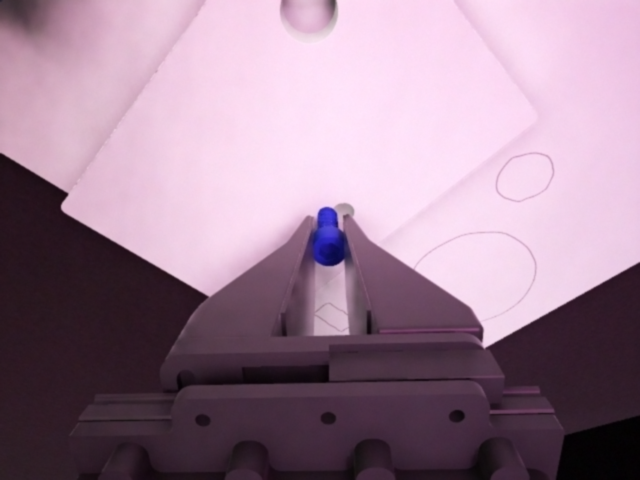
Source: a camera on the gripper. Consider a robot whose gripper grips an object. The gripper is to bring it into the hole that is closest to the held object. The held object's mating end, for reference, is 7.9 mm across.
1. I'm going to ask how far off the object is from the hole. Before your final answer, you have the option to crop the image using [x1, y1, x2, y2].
[270, 170, 370, 270]
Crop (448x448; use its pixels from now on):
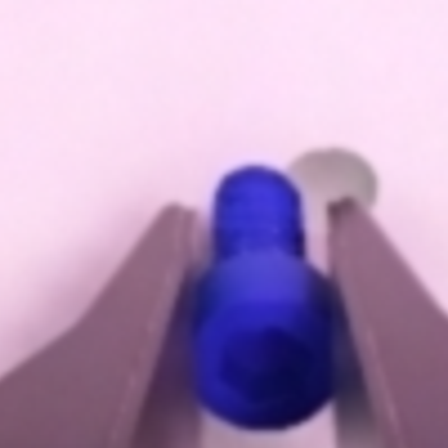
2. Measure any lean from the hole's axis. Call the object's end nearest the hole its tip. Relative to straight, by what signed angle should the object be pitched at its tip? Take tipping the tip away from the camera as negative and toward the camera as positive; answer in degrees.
+8°
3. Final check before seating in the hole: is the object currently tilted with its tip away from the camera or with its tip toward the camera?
It is tilted with its tip 8° away from the camera.
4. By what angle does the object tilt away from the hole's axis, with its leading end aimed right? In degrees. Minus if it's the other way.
0
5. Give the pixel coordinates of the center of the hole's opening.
[328, 191]
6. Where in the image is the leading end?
[257, 204]
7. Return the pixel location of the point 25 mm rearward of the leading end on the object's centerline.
[264, 347]
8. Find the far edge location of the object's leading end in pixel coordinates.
[261, 243]
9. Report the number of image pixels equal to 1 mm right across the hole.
11.2
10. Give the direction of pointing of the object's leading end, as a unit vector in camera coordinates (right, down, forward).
[-0.01, -0.50, 0.87]
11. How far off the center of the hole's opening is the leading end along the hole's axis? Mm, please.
1.3 mm
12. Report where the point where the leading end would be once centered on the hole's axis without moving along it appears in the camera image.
[329, 199]
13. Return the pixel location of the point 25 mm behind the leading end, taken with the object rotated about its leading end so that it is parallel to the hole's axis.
[269, 383]
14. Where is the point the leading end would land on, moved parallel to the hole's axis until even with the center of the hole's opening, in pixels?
[256, 196]
